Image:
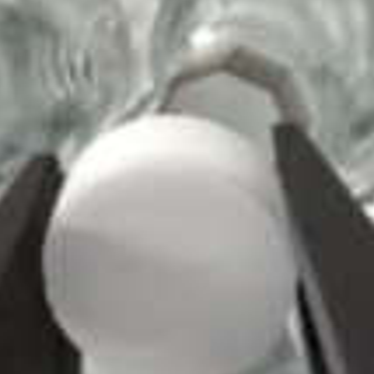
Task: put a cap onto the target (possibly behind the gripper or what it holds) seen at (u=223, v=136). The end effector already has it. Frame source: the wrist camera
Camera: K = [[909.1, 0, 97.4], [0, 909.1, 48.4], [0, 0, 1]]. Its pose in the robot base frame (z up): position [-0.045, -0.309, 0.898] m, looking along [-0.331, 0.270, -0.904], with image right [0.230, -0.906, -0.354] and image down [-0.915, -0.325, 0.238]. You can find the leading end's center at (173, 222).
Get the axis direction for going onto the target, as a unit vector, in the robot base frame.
[0.00, 0.00, -1.00]
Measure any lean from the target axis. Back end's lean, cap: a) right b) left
a
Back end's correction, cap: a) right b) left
b
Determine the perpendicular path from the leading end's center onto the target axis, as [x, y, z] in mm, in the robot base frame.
[1.5, 0.6, 0.0]
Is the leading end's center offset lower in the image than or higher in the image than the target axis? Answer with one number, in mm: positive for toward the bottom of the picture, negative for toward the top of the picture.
2
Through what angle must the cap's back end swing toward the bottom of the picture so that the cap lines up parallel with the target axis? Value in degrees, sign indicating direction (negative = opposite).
-1
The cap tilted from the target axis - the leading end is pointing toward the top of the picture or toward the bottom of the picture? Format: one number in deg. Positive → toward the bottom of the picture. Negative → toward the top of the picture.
-1
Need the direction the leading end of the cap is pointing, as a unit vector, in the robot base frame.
[-0.04, 0.22, -0.97]
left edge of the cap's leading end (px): (59, 215)
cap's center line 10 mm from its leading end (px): (168, 262)
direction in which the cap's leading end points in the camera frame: [0.13, -0.27, 0.95]
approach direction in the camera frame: [0.35, -0.24, 0.90]
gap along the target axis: 28 mm
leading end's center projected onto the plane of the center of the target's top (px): (224, 146)
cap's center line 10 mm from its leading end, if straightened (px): (148, 258)
